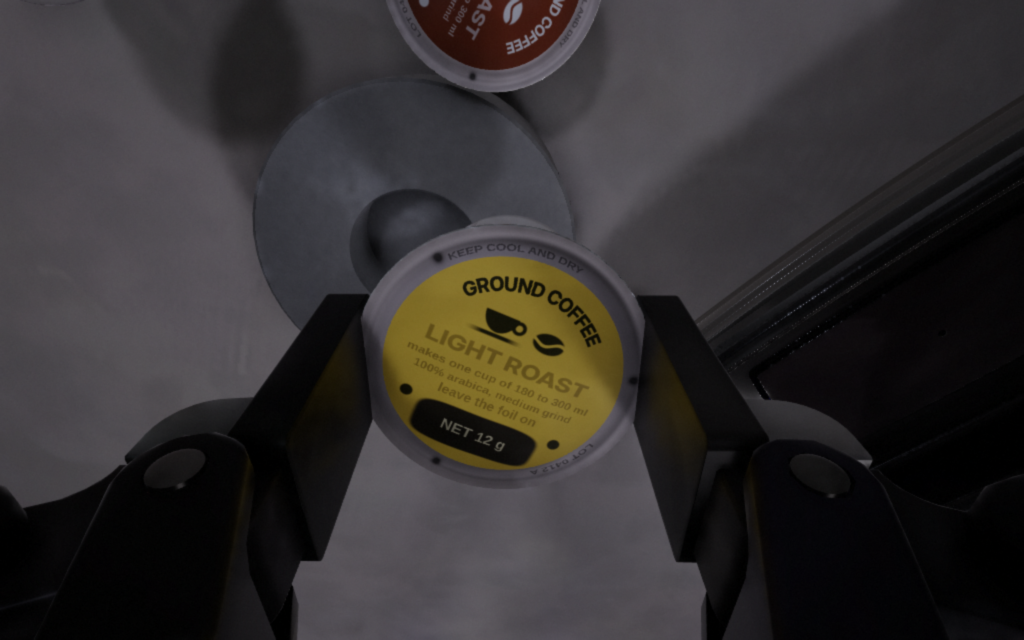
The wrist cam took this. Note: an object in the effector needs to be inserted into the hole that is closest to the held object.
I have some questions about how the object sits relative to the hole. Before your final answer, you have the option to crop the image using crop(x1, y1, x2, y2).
crop(260, 10, 770, 520)
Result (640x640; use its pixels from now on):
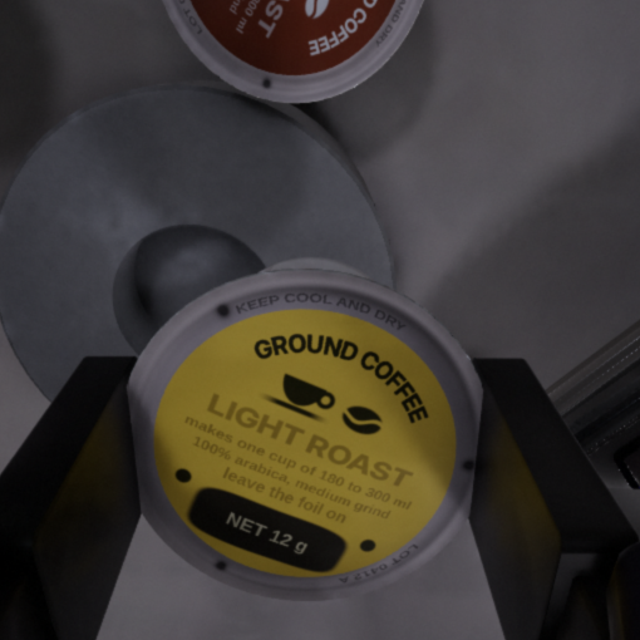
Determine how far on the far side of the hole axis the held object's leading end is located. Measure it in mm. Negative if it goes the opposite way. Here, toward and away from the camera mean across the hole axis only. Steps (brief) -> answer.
Leading end at [311, 347], hole at [196, 307]
Gap along the axis ≈ 29.8 mm
Pushed straight in, it lands at [311, 298]
Its miss has a component of 39.2 px towards the camera
Scale that way ≈ 3.84 px/mm
Offset = 39.2 / 3.84 = 10.2 mm
=> -10.2
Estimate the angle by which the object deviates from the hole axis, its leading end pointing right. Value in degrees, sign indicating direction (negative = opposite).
2
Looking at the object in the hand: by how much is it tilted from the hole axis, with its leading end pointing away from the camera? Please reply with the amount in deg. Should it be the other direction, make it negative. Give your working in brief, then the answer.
Leading end at [311, 347]
30 mm back along its center line: [307, 409]
If it were straight, that would be at [310, 424]
The difference has a component of 13.2 px towards the camera
At about 5.52 px/mm, that's 13.2 / 5.52 = 2.4 mm
Its rear end leans asin(2.4 / 30) = 5° that way, so its leading end points away from the camera
=> 5
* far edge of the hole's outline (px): [181, 378]
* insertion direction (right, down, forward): [0.00, -0.47, 0.89]
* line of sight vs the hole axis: 23 degrees
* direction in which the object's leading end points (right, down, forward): [0.01, -0.39, 0.92]
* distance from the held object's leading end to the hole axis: 28.6 mm
